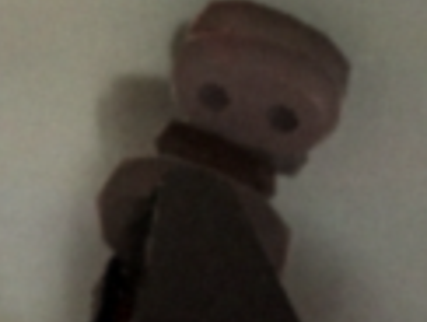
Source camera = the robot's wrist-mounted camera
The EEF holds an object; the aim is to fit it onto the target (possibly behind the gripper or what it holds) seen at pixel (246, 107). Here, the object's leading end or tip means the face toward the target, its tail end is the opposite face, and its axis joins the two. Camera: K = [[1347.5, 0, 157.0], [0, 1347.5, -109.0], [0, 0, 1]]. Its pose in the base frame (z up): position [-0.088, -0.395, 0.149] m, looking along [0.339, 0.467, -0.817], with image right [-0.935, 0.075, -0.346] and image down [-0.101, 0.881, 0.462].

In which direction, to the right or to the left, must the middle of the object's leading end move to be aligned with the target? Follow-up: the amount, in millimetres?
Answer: 0.3 mm left
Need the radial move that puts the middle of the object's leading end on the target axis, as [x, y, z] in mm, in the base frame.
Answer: [0.3, -0.2, 0.0]
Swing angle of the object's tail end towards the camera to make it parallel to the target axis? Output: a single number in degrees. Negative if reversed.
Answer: -1
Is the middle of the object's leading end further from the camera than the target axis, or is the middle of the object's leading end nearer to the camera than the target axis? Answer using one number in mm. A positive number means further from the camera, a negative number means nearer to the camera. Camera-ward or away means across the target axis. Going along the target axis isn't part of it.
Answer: 0.1
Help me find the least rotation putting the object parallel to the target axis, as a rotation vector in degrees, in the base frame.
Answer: [0, 3, 0]
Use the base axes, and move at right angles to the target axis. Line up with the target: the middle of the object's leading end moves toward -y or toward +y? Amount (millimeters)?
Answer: 0.2 mm -y
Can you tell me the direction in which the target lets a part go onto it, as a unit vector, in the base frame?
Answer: [0.00, 0.00, -1.00]
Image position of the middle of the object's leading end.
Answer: (201, 207)
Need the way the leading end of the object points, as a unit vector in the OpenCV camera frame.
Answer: [0.29, -0.47, 0.83]
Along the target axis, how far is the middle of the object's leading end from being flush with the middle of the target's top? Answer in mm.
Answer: 18.6 mm
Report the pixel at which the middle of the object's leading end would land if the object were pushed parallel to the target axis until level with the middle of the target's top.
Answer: (248, 109)
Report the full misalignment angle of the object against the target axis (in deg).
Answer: 3
